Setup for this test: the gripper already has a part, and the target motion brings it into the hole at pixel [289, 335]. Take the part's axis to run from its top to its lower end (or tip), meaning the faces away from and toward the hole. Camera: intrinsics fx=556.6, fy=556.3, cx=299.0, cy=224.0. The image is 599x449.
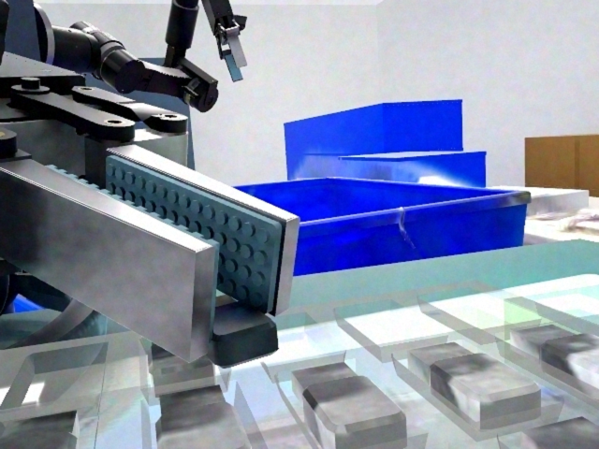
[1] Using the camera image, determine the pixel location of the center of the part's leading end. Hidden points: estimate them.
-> [227, 340]
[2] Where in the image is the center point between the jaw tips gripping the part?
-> [234, 278]
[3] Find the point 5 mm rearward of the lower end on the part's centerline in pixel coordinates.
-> [224, 319]
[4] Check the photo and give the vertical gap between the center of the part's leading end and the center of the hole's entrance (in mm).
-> 5.5 mm
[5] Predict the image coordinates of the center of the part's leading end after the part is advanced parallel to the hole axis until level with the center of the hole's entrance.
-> [229, 363]
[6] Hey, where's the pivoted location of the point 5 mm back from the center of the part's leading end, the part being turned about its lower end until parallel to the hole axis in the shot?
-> [225, 319]
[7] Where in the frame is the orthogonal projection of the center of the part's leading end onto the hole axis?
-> [287, 315]
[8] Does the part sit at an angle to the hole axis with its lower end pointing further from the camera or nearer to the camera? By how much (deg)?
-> further, 3 degrees
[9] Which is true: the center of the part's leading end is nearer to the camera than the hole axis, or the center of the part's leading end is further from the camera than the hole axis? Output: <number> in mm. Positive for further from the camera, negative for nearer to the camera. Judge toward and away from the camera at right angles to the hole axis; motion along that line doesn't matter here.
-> -14.7
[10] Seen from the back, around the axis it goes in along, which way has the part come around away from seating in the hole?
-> Counterclockwise
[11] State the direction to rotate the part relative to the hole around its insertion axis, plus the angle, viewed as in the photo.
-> clockwise, 11°
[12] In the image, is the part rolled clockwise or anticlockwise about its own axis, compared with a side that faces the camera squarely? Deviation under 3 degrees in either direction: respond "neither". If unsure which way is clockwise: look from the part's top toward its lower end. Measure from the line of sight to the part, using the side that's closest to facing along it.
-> anticlockwise
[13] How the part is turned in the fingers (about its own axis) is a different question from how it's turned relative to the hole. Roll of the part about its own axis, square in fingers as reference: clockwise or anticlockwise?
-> clockwise
